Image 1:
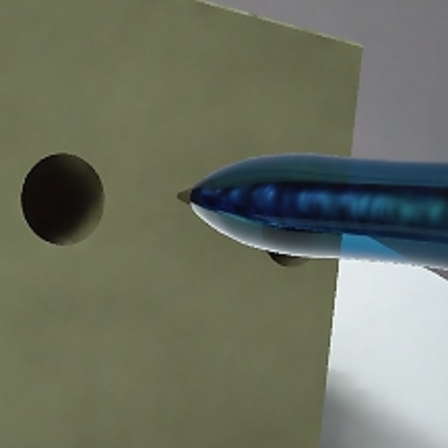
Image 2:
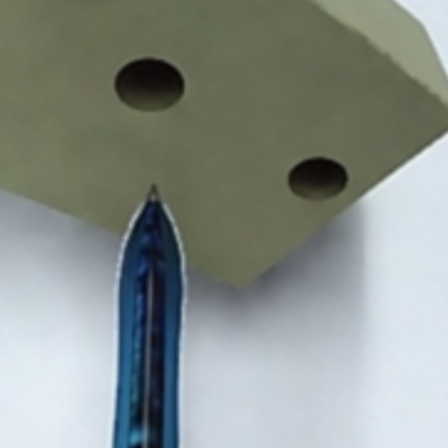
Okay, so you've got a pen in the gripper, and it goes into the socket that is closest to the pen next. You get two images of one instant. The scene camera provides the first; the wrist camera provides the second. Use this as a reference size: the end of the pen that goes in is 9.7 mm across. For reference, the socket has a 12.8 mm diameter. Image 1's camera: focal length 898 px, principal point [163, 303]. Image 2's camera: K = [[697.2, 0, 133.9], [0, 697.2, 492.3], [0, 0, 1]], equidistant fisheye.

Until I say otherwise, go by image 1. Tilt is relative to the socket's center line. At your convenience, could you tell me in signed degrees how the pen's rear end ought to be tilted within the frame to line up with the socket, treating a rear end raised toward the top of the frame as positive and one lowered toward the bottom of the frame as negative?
+3°

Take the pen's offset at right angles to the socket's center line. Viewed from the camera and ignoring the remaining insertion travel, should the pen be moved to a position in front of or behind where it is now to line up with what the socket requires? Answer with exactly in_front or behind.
in_front

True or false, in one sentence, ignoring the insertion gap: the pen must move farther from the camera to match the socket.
False, it must not move farther from the camera.

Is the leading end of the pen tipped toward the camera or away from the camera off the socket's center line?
toward

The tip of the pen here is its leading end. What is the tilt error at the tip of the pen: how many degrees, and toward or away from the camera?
2° toward the camera
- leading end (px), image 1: [177, 195]
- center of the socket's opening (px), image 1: [64, 199]
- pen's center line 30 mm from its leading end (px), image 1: [369, 210]
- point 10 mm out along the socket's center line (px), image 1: [96, 199]
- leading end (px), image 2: [154, 183]
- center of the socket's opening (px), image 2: [149, 85]
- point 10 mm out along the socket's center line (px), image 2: [147, 117]
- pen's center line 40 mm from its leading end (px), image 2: [146, 409]
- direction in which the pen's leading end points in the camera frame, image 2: [0.04, -0.95, 0.31]
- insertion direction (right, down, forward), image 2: [0.05, -0.93, 0.36]
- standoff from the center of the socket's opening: 27.3 mm
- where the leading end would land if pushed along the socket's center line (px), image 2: [158, 87]
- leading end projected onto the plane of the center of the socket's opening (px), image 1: [74, 196]
